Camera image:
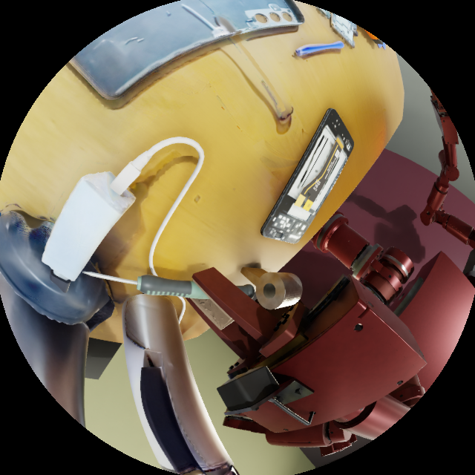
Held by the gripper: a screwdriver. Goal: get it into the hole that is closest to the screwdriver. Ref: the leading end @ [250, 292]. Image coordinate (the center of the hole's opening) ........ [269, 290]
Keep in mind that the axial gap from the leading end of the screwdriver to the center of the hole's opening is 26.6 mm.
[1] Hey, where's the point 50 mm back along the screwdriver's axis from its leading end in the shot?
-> [201, 290]

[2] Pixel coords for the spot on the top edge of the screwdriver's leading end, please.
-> [250, 284]

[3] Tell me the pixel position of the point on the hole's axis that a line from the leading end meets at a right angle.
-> [250, 292]

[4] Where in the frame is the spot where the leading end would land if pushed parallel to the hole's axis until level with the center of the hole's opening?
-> [269, 290]

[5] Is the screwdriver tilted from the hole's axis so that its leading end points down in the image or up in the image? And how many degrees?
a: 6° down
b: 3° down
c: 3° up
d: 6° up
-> b

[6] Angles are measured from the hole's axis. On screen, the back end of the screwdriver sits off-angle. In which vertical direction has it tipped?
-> Up

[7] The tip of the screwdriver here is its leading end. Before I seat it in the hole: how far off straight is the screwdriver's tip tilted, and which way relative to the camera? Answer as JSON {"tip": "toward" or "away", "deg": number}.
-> {"tip": "toward", "deg": 2}

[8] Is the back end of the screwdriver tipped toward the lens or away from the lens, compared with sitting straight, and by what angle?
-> Away from the lens, 2°
